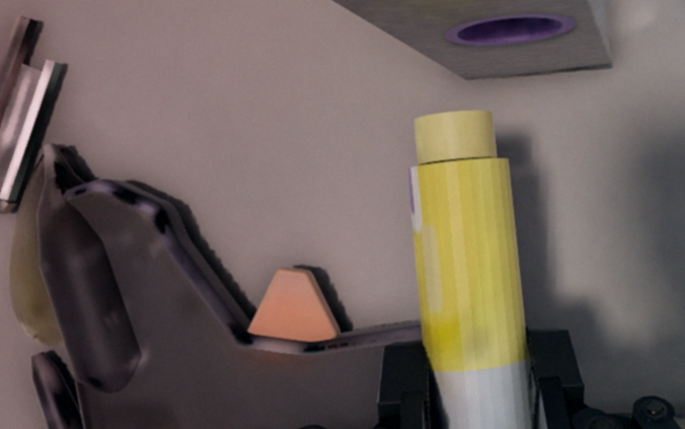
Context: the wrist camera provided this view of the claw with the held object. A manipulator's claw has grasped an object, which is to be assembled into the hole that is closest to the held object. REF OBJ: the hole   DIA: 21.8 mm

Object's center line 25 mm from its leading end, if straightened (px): (463, 238)
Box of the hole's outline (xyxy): [456, 17, 562, 42]
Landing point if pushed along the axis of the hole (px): (446, 39)
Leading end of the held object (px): (453, 116)
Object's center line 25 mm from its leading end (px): (464, 238)
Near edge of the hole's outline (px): (510, 18)
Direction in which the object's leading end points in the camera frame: [-0.10, -0.99, 0.10]
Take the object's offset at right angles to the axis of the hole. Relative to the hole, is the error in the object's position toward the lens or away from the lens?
Away from the lens
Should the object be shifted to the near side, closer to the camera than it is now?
Yes
